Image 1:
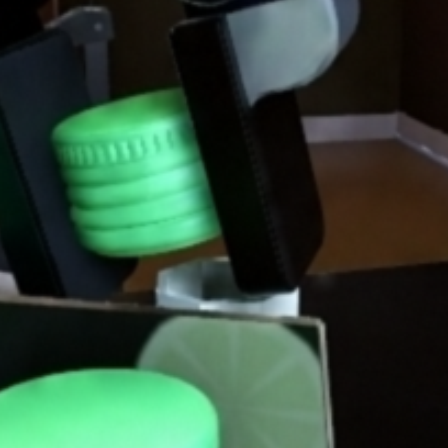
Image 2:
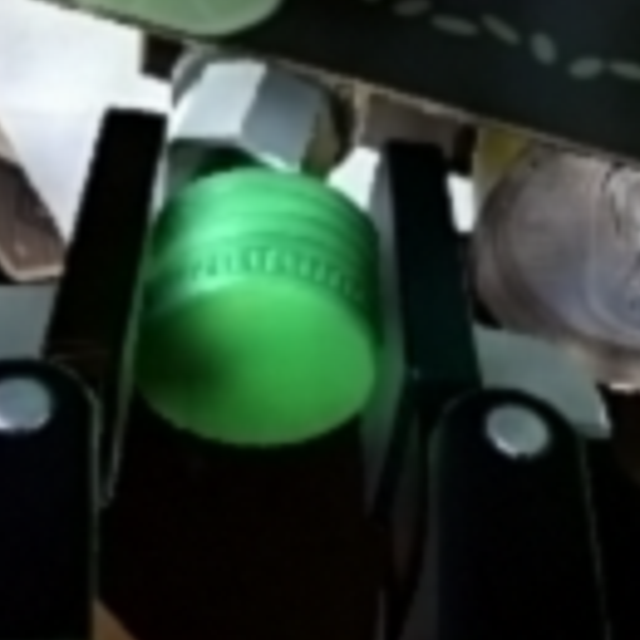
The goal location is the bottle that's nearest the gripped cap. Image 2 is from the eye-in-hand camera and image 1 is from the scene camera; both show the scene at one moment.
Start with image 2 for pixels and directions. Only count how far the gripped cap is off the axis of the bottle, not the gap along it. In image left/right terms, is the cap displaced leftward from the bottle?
No
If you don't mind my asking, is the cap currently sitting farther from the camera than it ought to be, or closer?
closer
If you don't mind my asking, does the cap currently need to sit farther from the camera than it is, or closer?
farther
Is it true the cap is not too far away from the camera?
Yes
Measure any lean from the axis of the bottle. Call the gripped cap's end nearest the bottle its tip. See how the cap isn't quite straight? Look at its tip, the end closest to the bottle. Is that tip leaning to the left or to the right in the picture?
Left
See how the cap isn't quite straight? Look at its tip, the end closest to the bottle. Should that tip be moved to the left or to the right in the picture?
Right
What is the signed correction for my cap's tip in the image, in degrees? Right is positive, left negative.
12°
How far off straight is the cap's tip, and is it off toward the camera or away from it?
6°, away from the camera
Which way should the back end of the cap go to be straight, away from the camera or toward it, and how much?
Away from the camera, 6 degrees.
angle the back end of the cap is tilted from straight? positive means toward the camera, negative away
+6°
